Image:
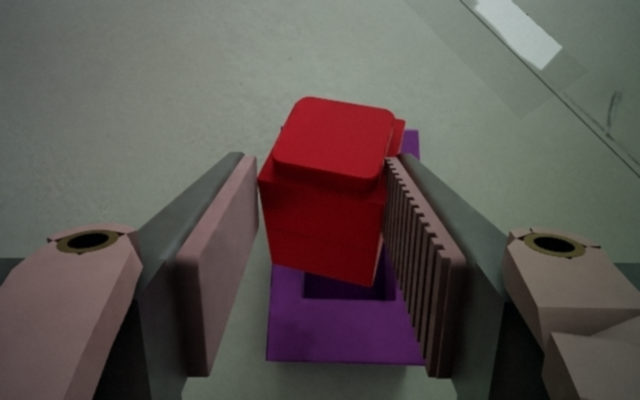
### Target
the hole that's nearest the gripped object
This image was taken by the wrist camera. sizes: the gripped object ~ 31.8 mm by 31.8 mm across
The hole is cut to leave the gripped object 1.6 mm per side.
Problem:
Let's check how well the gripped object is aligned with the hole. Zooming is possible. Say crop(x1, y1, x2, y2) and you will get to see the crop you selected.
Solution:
crop(220, 70, 480, 330)
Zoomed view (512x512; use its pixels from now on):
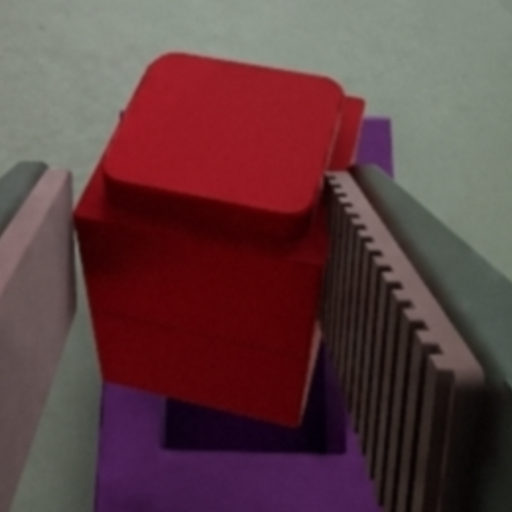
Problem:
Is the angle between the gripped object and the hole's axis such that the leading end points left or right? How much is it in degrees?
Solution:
Right, 1°
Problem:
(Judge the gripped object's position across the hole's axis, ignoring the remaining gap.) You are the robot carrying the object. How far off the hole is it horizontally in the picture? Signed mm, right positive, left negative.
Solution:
-6.4 mm
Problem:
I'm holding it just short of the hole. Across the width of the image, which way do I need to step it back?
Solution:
To the right.
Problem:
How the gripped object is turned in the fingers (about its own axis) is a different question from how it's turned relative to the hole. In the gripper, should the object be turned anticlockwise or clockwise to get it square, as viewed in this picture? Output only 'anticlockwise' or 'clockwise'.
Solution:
anticlockwise
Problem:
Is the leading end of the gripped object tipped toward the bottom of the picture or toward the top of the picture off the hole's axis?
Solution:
Down
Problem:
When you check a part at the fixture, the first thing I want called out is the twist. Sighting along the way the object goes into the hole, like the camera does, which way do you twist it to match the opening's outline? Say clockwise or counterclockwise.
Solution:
counterclockwise
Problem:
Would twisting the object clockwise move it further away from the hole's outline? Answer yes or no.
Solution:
Yes
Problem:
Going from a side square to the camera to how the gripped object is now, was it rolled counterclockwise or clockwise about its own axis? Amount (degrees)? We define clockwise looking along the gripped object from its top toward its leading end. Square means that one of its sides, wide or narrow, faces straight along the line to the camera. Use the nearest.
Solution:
Clockwise, 14°
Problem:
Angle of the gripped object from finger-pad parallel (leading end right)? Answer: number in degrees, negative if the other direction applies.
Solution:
1
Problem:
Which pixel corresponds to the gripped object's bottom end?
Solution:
[224, 323]
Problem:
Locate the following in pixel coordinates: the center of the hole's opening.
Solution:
[253, 360]
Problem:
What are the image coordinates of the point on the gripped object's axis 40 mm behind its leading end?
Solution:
[227, 144]
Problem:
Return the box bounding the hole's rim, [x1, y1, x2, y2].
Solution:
[158, 272, 346, 454]
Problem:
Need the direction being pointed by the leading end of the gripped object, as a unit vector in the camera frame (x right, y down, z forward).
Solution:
[0.01, 0.64, 0.77]
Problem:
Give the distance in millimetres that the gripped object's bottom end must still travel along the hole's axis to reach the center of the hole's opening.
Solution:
Unclear when looking along the axis: roughly 24 to 42 mm. A side view would help.
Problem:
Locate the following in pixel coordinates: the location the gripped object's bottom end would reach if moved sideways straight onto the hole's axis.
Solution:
[262, 322]
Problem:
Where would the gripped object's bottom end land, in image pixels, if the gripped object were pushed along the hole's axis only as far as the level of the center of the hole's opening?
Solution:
[220, 360]
